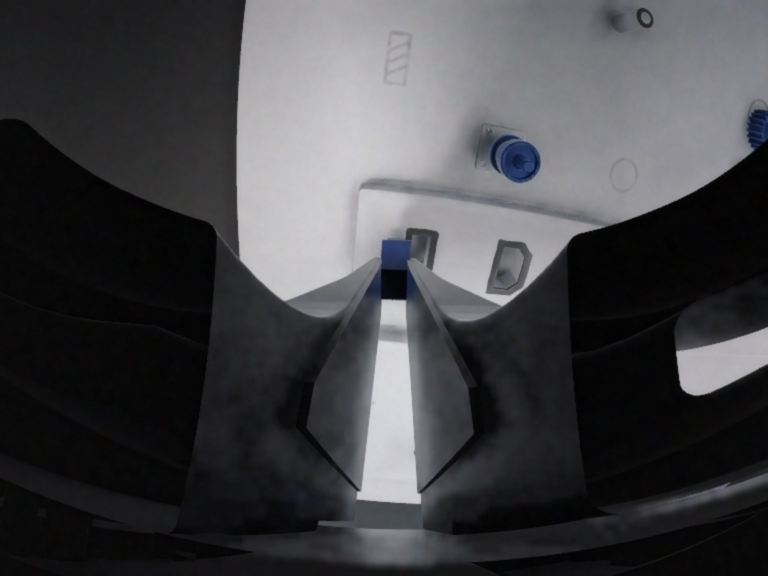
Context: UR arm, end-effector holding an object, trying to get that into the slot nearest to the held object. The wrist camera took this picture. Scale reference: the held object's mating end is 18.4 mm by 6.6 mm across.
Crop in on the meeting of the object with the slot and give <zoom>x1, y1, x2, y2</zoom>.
<zoom>340, 180, 480, 320</zoom>
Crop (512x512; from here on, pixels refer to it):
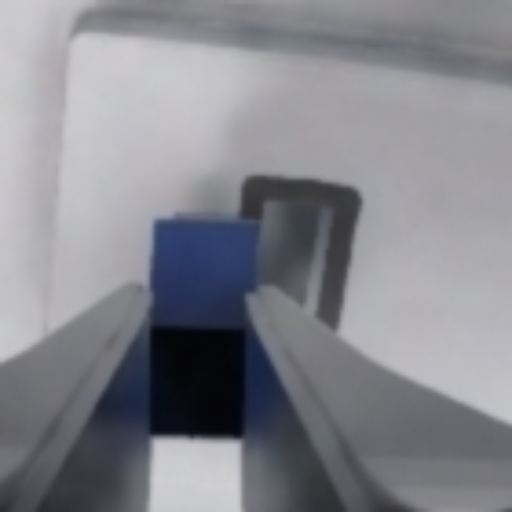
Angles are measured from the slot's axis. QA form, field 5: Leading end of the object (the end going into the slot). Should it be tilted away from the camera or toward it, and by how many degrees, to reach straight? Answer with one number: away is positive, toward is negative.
-9.7°
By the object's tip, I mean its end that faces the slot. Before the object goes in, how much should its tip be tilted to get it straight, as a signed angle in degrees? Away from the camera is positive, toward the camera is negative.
-9.7°
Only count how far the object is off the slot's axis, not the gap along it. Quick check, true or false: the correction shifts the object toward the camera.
False
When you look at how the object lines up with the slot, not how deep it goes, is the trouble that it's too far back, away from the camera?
No
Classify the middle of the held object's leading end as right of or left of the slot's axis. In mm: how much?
left, 9 mm
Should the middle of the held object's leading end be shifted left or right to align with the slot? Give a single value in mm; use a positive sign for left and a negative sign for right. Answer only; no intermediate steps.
-9
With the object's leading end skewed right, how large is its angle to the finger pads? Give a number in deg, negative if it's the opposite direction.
+0.5
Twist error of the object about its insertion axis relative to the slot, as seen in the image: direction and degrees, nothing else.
counterclockwise 5.7°
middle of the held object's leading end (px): [204, 301]
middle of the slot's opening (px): [286, 289]
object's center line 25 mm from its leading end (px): [201, 379]
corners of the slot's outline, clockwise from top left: [263, 198], [336, 207], [307, 374], [238, 367]
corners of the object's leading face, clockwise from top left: [173, 212], [239, 213], [233, 388], [170, 386]
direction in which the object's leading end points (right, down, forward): [0.04, -0.32, 0.95]
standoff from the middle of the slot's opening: 4 mm
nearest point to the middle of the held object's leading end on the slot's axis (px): [288, 307]
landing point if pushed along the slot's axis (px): [204, 283]
